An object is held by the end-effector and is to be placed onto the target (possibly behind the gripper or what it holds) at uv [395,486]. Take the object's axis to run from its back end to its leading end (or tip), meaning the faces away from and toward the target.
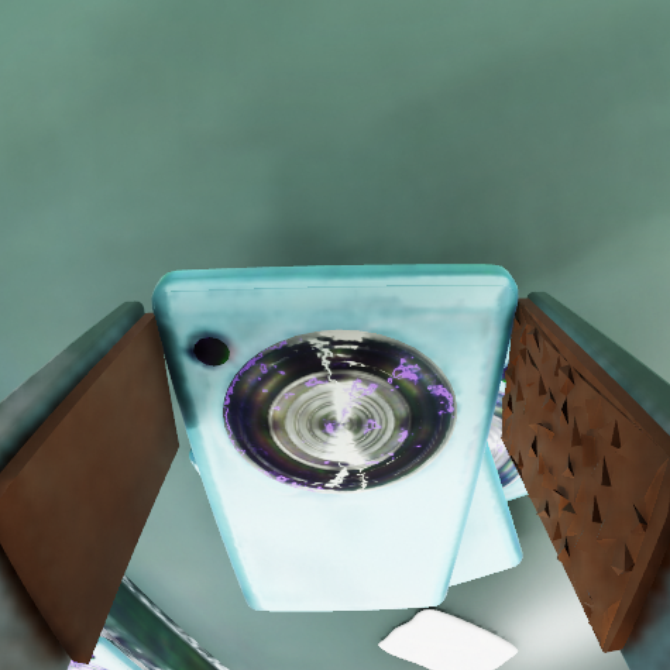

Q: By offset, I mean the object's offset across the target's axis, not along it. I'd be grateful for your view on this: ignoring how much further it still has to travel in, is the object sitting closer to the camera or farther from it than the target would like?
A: closer
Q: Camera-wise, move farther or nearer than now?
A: Farther
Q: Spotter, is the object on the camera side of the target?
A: Yes
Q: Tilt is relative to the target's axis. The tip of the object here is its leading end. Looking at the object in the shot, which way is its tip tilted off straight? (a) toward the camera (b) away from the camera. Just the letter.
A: a
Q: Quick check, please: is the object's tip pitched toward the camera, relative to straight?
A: Yes
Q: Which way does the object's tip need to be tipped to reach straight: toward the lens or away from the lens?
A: Away from the lens, by 11°.
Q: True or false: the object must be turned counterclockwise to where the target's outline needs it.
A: True
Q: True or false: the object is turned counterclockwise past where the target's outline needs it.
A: False
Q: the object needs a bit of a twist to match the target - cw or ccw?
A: ccw
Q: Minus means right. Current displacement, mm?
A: 13 mm
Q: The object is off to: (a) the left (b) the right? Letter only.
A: a
